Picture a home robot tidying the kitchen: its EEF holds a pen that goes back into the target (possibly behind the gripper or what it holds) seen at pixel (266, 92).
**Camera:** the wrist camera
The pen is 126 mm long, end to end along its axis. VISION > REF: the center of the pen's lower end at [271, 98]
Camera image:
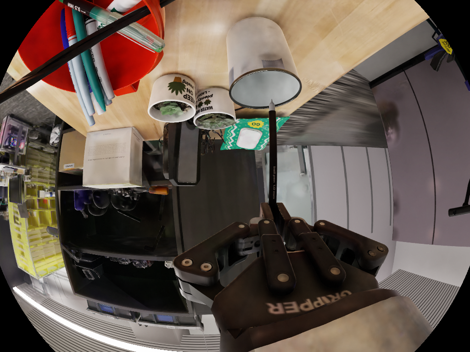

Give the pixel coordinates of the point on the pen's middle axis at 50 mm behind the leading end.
[273, 145]

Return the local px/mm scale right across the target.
1.0

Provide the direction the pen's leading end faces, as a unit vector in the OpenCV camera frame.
[0.02, -1.00, 0.05]

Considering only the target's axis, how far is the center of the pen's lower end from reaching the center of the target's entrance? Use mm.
3.6 mm

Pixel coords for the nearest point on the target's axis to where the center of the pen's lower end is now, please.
[266, 95]

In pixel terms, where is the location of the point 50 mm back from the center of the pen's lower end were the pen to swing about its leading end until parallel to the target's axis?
[278, 144]

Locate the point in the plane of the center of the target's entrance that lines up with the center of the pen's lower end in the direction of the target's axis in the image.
[271, 96]

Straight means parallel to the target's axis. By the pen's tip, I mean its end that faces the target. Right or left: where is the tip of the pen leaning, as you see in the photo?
right

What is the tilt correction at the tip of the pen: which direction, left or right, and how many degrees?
Left, 6°

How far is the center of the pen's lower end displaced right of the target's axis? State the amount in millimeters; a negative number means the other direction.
4.5

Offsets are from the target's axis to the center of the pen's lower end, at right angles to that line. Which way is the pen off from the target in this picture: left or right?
right

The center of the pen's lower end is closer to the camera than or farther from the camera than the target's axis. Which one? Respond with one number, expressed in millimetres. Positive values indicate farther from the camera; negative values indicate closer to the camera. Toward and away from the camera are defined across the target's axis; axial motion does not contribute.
7.9

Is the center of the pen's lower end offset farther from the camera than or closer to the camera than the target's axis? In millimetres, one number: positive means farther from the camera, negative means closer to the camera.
7.9

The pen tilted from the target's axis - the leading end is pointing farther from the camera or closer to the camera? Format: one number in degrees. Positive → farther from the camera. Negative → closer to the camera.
-1
